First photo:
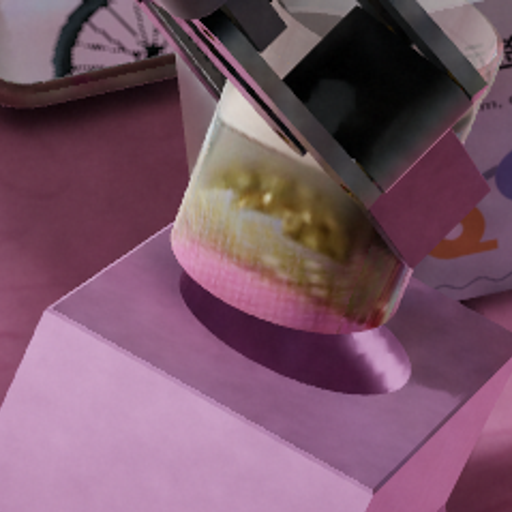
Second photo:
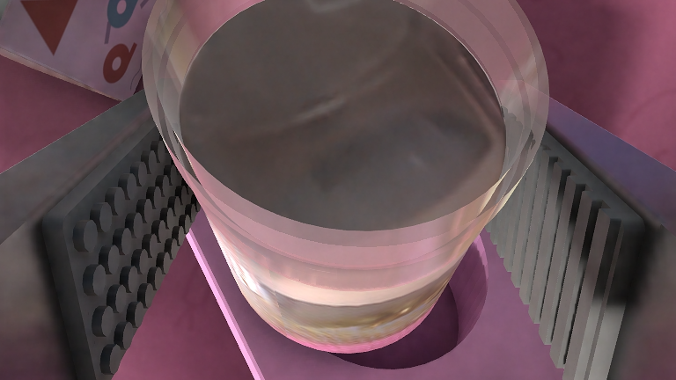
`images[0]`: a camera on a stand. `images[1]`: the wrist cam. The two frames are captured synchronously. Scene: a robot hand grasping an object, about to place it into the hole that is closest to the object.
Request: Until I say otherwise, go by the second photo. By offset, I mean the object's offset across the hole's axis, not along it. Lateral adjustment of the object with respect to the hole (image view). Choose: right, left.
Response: Right
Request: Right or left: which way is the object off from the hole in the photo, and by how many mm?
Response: Left, 9.6 mm
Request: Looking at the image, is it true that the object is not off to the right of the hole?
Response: Yes
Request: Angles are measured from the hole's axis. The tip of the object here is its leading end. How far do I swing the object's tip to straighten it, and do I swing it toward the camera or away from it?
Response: 5.9°, toward the camera
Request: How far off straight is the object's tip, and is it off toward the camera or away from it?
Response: 5.9°, away from the camera
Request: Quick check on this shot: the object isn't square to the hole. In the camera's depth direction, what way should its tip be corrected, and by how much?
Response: Toward the camera, 5.9°
